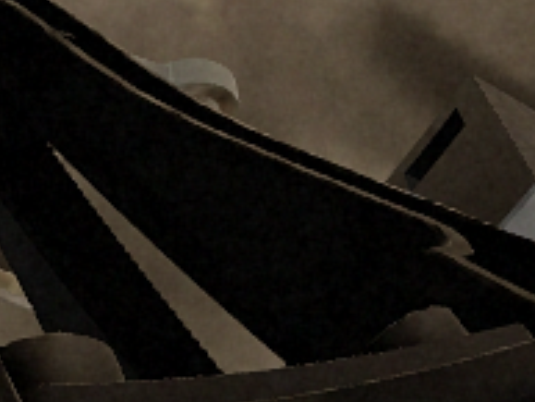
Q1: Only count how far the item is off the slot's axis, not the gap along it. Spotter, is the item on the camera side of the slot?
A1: Yes
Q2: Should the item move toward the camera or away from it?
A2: away
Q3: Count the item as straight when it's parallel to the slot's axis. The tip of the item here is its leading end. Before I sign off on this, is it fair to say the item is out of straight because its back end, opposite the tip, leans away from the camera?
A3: No
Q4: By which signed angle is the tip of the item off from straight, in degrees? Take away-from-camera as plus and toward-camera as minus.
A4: +13.8°
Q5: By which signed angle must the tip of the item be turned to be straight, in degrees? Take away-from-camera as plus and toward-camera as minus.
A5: -13.8°
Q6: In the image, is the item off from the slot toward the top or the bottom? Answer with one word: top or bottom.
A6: bottom
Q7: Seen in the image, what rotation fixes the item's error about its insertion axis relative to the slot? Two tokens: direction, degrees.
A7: anticlockwise 15.5
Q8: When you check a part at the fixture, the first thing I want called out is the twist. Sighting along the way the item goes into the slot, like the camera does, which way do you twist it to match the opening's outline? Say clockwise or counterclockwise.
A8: counterclockwise
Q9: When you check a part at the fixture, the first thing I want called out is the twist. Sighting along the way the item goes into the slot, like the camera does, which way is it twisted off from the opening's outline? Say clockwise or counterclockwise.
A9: clockwise
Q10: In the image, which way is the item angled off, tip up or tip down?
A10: Tip up
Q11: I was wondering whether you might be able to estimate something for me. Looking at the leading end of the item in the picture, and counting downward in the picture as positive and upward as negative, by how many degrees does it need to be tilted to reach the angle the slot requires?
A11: +10.1°
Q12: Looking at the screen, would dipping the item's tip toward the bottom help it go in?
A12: Yes
